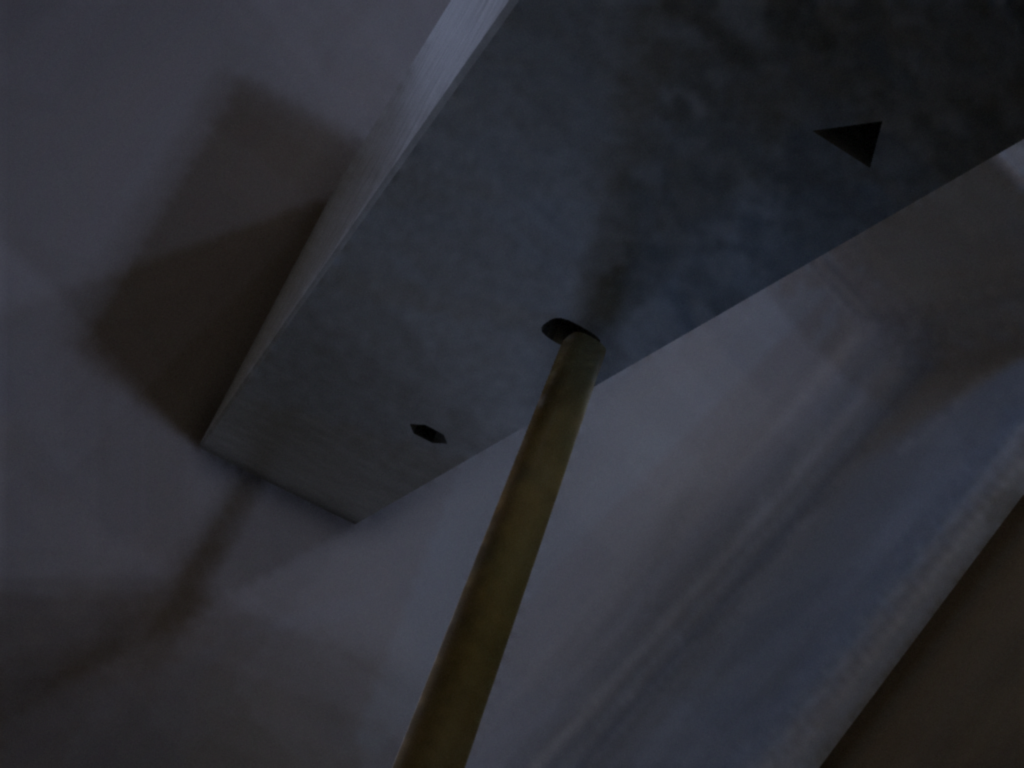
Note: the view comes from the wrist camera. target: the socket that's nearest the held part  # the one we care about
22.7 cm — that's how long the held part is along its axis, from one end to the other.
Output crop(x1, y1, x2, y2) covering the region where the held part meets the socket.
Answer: crop(410, 270, 710, 570)
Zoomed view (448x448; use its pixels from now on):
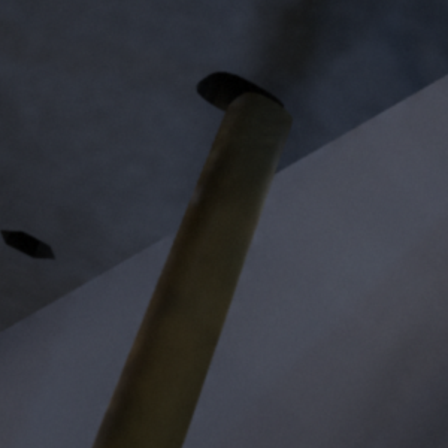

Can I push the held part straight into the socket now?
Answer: Not yet. Swing the held part's back end 12° away from the camera, pivoting on its leading end. Shift the held part 1.6 mm left and 2.4 mm away from the camera. Then guide it straight in.
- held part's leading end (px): [259, 115]
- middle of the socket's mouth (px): [239, 98]
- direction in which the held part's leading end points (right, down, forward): [0.31, -0.76, 0.58]
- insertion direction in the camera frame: [0.36, -0.85, 0.39]
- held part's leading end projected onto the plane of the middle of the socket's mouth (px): [268, 92]
